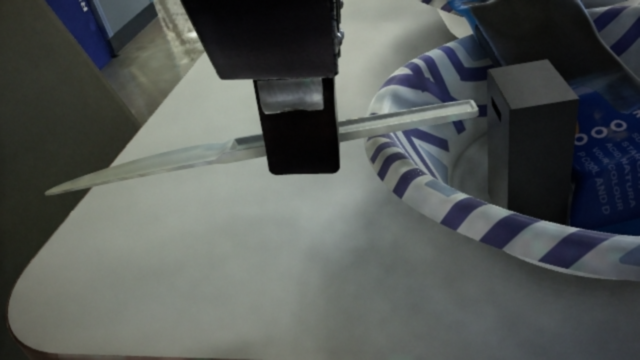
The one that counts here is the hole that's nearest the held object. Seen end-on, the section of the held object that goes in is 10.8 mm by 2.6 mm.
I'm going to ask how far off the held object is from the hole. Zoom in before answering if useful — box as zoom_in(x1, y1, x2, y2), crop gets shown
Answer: zoom_in(340, 10, 540, 210)
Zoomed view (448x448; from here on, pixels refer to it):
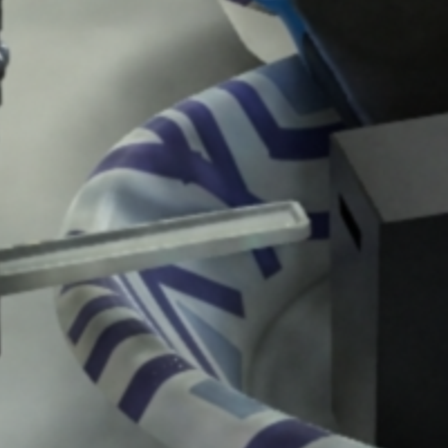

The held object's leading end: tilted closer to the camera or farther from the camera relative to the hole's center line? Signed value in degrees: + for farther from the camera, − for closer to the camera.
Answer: -1

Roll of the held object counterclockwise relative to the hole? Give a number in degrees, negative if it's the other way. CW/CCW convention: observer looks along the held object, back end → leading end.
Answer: 9

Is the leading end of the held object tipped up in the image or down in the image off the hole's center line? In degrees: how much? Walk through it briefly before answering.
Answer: Leading end at (304,218)
30 mm back along its center line: (83,260)
If it were straight, that would be at (82,254)
The difference has a component of 5.5 px down in the image
At about 7.31 px/mm, that's 5.5 / 7.31 = 0.8 mm
Its back end leans asin(0.8 / 30) = 2° that way, so its leading end points up in the image
Answer: 2 degrees up

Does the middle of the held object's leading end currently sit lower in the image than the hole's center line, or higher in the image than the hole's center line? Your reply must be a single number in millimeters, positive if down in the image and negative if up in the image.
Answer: -1.4

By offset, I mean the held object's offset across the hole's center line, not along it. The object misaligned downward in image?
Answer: No
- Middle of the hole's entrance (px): (349,222)
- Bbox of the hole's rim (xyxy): [339, 193, 361, 251]
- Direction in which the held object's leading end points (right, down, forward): [0.97, -0.17, -0.15]
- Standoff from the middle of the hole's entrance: 5.9 mm
